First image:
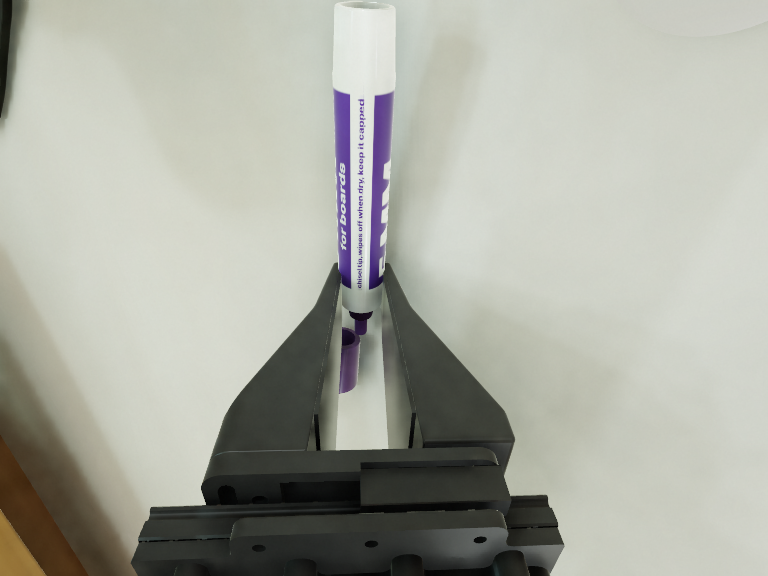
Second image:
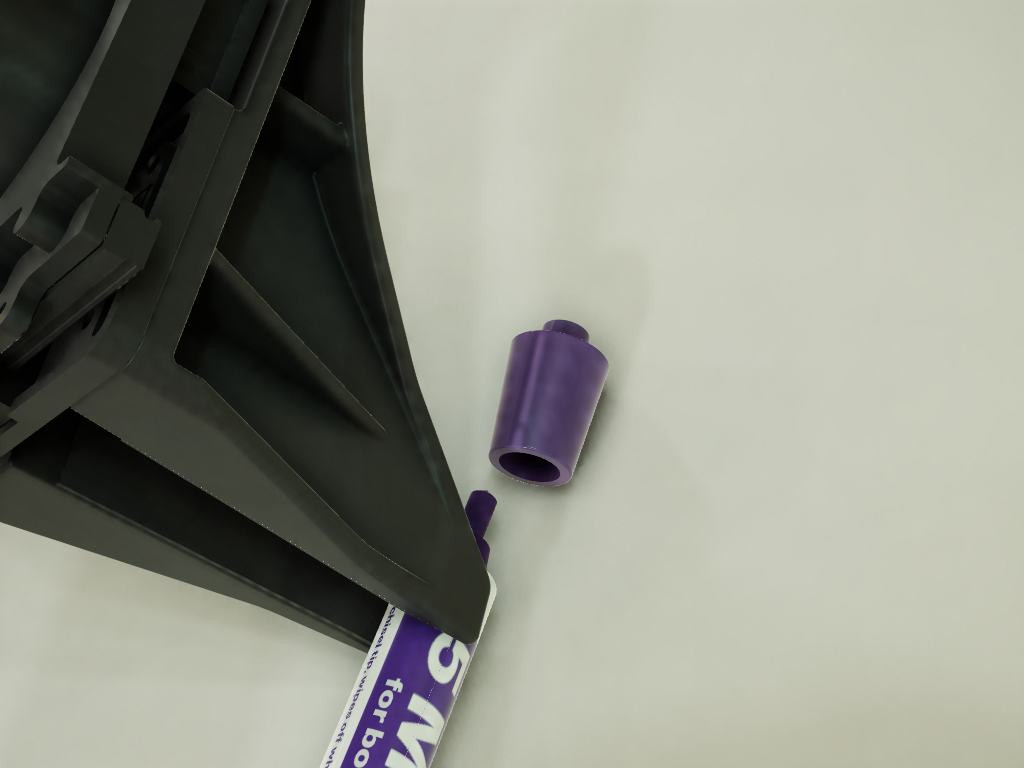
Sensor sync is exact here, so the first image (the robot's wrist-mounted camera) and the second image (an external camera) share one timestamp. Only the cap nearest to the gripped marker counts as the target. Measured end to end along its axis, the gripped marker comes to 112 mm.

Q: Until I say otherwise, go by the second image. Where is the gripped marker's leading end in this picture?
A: (487, 490)
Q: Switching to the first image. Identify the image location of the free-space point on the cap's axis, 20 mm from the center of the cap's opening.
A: (347, 296)
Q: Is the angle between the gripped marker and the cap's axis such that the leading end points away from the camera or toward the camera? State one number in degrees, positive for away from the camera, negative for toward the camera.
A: 11
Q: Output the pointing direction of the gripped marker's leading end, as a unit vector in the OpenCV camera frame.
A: [-0.04, 0.77, 0.64]
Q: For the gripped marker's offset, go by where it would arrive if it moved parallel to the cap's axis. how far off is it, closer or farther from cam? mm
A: closer, 2 mm
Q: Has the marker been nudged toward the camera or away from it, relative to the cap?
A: Toward it
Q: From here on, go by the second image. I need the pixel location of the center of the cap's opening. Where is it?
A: (529, 467)
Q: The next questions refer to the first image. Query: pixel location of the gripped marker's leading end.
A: (360, 334)
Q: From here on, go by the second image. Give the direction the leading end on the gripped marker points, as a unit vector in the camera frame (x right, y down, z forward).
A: [0.31, -0.74, 0.60]
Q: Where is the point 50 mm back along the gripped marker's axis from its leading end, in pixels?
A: (390, 728)
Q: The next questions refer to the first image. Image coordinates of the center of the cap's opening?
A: (342, 337)
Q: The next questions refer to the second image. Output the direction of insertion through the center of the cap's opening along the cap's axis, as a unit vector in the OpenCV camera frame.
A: [0.25, -0.87, 0.44]
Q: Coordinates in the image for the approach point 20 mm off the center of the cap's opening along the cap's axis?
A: (501, 569)
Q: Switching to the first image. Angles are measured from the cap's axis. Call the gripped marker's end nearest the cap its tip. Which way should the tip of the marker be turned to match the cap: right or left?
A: Left
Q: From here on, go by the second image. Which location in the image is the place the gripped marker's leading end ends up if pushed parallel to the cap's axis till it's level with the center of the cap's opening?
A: (493, 468)
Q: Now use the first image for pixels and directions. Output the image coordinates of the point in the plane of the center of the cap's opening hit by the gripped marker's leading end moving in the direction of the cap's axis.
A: (359, 343)
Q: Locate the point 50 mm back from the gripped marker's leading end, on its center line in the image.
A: (362, 228)
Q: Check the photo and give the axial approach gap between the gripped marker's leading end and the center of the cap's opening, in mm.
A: 4 mm
